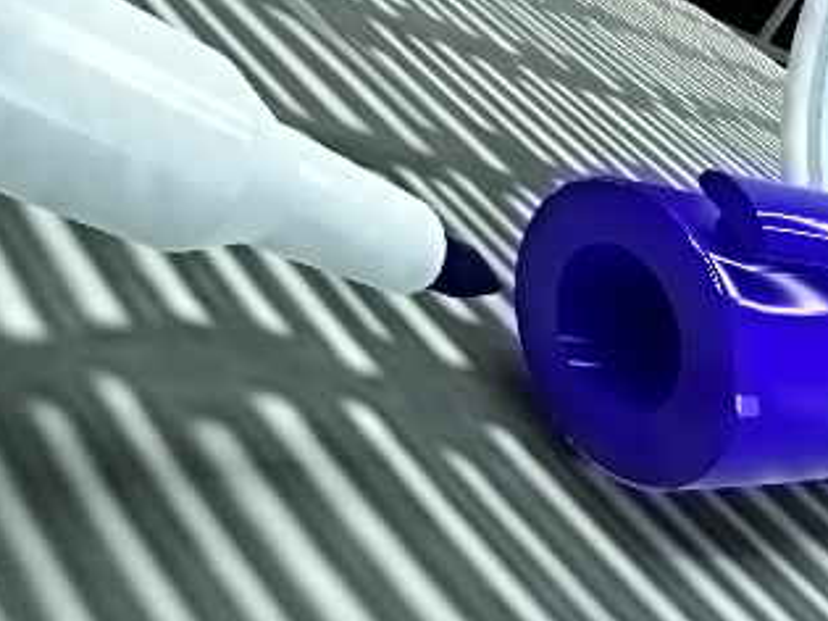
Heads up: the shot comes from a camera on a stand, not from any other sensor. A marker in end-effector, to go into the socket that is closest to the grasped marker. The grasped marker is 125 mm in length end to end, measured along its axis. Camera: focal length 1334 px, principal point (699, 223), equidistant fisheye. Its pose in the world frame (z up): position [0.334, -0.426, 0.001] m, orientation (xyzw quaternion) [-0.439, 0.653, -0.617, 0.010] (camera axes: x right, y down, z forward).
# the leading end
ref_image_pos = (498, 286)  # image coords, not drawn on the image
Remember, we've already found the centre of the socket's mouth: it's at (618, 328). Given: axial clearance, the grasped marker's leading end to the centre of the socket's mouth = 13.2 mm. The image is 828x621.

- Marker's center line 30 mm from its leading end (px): (37, 81)
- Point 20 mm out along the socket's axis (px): (362, 306)
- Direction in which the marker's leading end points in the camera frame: [0.48, 0.29, 0.83]
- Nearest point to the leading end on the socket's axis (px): (459, 315)
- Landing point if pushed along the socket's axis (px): (656, 303)

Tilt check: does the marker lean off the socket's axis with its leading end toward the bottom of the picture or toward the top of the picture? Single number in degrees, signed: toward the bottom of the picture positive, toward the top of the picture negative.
10.8

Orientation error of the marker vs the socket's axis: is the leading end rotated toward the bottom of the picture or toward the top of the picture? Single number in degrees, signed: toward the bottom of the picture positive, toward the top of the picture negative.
10.8

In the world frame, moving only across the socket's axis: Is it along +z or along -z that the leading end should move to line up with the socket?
-z

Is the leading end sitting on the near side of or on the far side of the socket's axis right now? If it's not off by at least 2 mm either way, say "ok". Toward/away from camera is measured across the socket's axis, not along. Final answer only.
Near side

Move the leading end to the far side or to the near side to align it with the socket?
Far side

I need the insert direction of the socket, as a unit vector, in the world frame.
[-0.02, -1.00, 0.05]

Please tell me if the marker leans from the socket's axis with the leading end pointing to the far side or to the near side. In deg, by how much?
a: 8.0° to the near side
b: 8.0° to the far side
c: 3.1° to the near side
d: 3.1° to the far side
b

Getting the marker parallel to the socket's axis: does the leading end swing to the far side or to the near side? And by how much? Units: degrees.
Near side, 8.0°

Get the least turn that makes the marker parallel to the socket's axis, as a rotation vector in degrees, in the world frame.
[-13, 0, -1]

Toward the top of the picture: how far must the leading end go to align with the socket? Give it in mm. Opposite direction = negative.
-1.8

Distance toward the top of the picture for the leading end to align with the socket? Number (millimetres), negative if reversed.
-1.8
